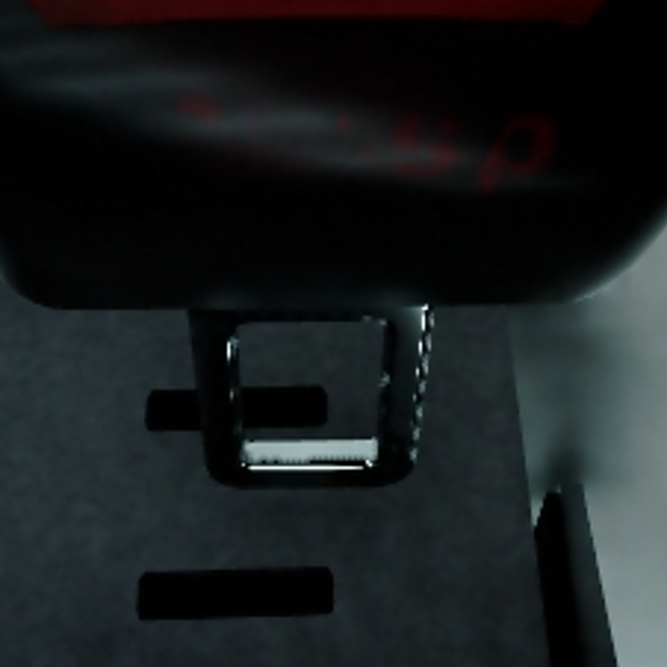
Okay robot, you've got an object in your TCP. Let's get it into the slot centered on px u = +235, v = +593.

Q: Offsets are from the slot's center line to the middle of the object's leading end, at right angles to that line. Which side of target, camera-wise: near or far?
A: Near.

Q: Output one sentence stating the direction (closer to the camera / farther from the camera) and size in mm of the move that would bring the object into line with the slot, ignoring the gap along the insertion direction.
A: Move it 2 mm farther from the camera.

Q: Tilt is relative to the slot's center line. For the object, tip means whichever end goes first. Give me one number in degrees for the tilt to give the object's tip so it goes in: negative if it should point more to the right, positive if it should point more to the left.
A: -2°

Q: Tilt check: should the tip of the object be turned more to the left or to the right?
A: right

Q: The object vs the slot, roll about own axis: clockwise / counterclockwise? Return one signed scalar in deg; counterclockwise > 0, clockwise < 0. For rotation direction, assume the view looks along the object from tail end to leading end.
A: 0

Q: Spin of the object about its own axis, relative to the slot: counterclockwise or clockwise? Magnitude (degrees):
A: 0°

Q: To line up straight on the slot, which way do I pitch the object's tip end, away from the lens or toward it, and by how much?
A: Away from the lens, 4°

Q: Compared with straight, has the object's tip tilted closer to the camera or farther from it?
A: Closer to the camera.

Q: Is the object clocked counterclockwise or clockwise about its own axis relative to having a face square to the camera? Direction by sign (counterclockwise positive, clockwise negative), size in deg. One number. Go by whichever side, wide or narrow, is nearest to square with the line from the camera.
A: 1

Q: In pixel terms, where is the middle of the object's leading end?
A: (310, 478)

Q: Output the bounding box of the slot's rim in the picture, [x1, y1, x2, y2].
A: [136, 566, 334, 620]

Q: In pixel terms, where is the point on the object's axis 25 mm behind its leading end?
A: (310, 333)

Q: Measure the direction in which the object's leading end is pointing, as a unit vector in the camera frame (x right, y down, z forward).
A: [-0.01, 0.61, 0.79]

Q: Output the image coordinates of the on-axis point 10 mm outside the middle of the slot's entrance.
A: (230, 561)

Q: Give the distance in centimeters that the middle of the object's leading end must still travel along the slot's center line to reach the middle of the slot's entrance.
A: 3.3 cm

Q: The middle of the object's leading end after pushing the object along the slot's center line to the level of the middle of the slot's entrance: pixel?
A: (315, 596)
